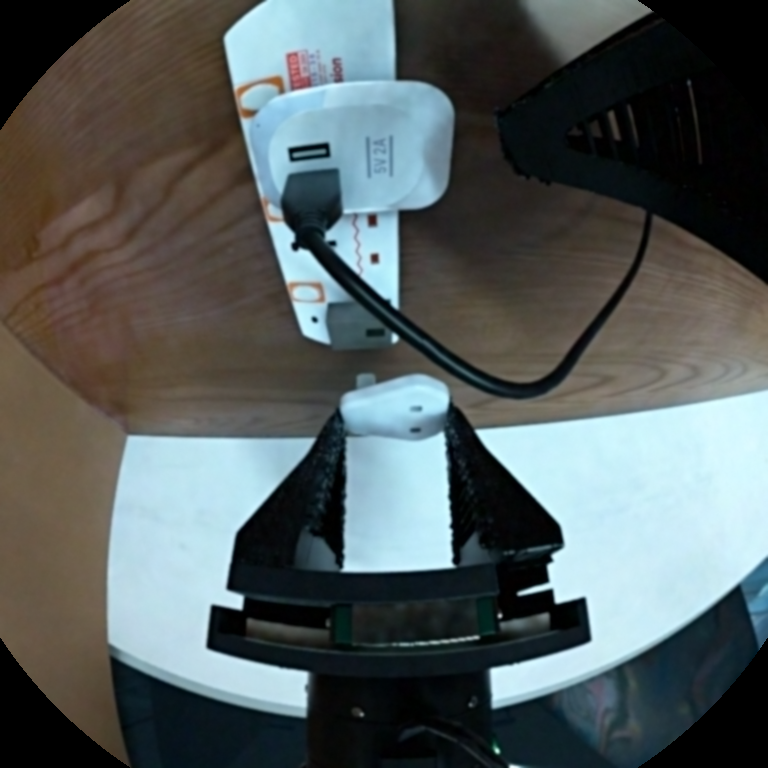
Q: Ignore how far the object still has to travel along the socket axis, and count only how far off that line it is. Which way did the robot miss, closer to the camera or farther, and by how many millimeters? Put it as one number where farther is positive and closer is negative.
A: -8 mm
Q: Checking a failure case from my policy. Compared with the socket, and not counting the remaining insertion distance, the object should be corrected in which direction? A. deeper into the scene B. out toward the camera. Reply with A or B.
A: A
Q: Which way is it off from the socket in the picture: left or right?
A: Left
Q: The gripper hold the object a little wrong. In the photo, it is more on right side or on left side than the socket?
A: Left side
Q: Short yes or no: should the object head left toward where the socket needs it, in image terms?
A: No
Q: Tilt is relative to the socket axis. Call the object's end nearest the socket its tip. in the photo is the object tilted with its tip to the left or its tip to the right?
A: right
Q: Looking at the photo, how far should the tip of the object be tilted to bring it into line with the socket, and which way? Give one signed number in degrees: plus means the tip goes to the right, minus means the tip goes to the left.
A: -2.1°
